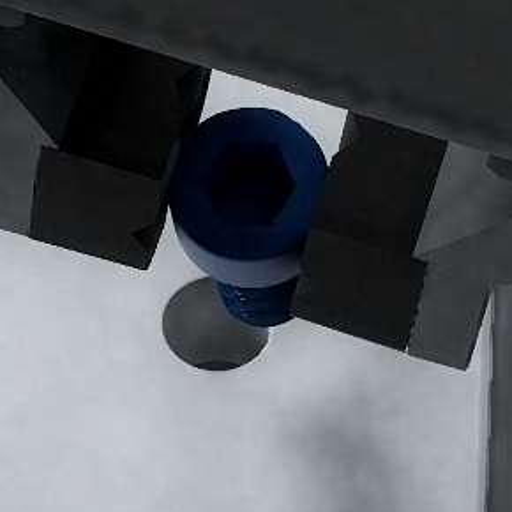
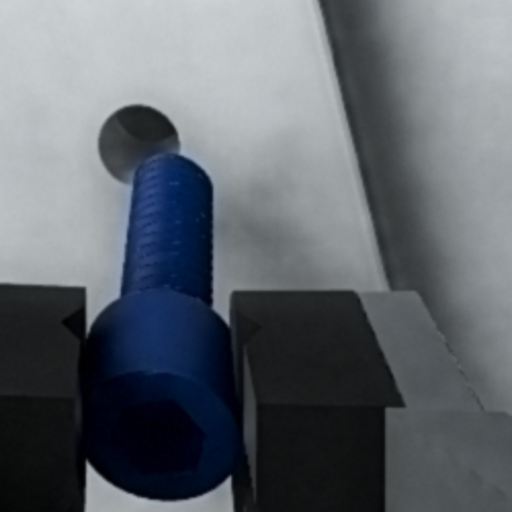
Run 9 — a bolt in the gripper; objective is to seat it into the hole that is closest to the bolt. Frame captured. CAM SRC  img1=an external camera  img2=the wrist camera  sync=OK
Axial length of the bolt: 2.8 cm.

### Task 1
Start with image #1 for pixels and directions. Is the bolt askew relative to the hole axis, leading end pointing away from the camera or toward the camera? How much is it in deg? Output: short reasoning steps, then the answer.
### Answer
If it were straight, the bolt would be seen about 31° from end-on
It's seen about 16° from end-on
Its rear end leans 31 - 16 = 15° toward the camera, so its leading end points away from the camera
Final answer: 15° away
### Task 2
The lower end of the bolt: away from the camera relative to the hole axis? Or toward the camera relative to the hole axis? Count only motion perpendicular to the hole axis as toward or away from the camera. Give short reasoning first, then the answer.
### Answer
Image #1: leading end at (266, 280), hole at (217, 322)
Image #2: leading end at (172, 185), hole at (139, 147)
Let g be the gap along the axis, d the offset away from image #1's camera, and s the offset to the right in image #1
s ≈ 4.0 mm
In image #1 it looks 3.5 mm out along the axis: 0.51 g + 0.86 d - 0.01 s = 3.5
In image #2 it looks 2.5 mm out along the axis: 0.36 g - 0.81 d - 0.46 s = 2.5
Solving: g = 9.1 mm, d = -1.3 mm
Final answer: toward
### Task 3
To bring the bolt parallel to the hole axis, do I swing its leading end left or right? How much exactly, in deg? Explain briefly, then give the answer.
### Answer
Leading end at (266, 280)
20 mm back along its center line: (253, 213)
If it were straight, that would be at (268, 150)
The difference has a component of 14.3 px left
At about 12.68 px/mm, that's 14.3 / 12.68 = 1.1 mm
Its rear end leans asin(1.1 / 20) = 3° that way, so its leading end points right
Final answer: 3° left
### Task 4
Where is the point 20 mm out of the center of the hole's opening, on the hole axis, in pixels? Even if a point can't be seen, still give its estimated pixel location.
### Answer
(217, 196)
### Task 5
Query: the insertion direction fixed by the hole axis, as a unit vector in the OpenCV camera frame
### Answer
[-0.03, 0.49, 0.87]
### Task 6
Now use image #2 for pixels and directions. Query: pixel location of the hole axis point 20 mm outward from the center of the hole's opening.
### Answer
(119, 227)
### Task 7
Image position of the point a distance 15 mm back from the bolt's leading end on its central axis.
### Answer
(166, 300)
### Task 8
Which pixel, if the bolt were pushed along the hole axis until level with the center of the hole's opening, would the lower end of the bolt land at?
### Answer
(177, 151)
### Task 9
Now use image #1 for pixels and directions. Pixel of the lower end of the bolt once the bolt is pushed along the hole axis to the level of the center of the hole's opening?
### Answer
(265, 337)
